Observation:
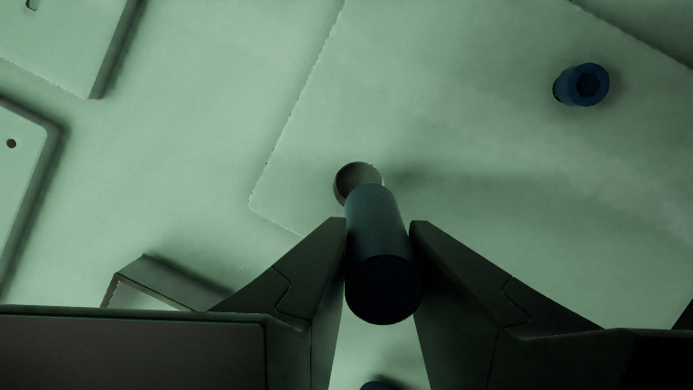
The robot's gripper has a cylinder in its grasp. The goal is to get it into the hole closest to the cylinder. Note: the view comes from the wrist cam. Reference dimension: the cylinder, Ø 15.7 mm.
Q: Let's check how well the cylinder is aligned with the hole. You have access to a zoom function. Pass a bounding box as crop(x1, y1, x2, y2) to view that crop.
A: crop(270, 110, 460, 300)
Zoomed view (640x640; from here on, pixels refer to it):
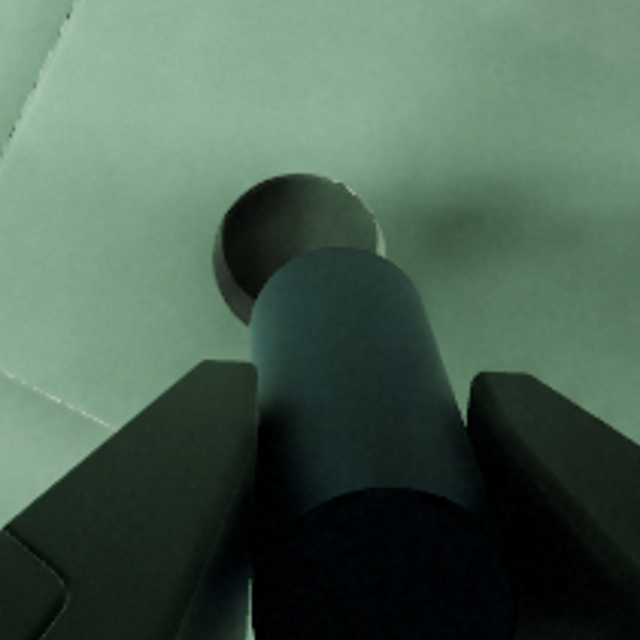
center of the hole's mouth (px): (299, 259)
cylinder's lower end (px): (338, 330)
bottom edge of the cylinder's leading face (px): (336, 413)
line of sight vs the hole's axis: 9°
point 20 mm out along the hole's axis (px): (298, 296)
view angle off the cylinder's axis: 20°
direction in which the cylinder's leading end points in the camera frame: [-0.01, -0.31, 0.95]

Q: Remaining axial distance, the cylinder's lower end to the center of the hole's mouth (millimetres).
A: Can't tell exactly from nearly end-on: about 5 to 21 mm. A look from the side would help.
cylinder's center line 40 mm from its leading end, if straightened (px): (351, 462)
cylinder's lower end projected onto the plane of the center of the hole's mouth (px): (334, 294)
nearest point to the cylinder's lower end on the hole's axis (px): (298, 290)

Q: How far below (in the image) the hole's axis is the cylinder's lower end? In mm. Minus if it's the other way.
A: 4

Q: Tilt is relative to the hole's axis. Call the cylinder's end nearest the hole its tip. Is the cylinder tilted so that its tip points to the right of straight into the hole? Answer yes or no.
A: no

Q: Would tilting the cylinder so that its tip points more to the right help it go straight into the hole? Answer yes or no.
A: yes

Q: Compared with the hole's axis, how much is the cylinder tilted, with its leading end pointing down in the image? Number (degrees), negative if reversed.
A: -8

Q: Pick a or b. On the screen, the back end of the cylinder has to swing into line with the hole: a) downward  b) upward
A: b
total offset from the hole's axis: 5 mm
